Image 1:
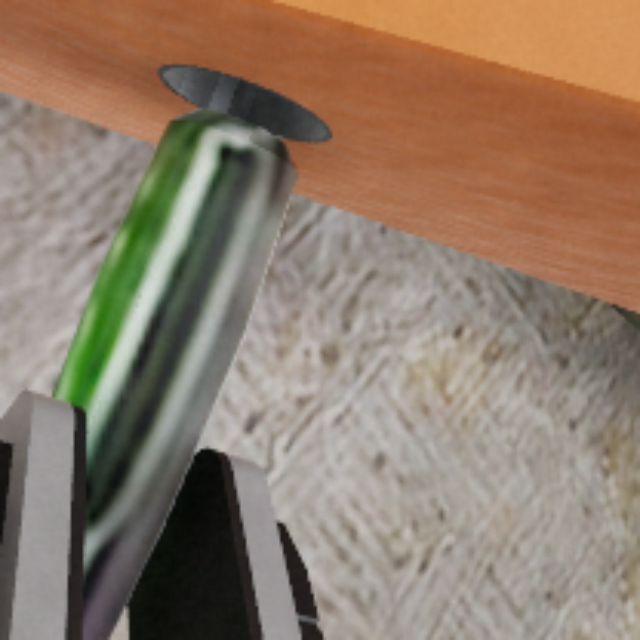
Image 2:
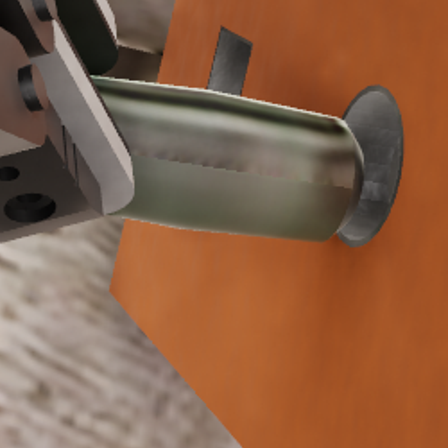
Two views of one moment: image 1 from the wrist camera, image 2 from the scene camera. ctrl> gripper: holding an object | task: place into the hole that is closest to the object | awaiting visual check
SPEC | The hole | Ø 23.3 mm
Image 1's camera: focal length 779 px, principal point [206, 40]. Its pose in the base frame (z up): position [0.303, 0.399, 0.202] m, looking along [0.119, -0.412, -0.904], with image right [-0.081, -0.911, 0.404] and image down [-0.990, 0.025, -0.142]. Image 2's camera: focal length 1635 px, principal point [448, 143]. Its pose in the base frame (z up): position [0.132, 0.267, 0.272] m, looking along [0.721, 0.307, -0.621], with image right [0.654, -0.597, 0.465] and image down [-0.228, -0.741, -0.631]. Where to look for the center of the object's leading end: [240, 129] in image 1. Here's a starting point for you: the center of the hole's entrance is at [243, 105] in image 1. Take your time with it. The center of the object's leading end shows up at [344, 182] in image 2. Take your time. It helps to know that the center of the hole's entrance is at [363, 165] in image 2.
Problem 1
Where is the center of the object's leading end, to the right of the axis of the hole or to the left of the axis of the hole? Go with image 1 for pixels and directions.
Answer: Right
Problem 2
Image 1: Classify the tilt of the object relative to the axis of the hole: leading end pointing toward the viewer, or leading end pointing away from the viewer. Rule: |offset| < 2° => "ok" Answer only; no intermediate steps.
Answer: ok
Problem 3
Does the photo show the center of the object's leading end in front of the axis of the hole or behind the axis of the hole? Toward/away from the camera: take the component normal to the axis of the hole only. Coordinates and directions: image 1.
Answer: Behind
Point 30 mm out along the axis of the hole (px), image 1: [161, 321]
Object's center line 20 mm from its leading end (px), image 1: [185, 267]
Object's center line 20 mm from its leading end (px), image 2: [223, 164]
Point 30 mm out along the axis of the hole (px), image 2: [183, 136]
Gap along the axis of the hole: 3 mm
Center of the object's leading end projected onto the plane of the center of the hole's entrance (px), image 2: [359, 184]
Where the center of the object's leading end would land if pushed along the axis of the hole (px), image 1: [246, 112]
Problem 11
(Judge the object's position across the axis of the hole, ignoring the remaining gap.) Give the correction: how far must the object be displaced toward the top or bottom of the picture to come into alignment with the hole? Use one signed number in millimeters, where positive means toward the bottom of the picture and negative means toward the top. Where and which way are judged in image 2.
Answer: -3 mm
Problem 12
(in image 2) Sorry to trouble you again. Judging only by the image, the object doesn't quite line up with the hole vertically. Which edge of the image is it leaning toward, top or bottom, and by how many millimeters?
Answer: Bottom, 3 mm
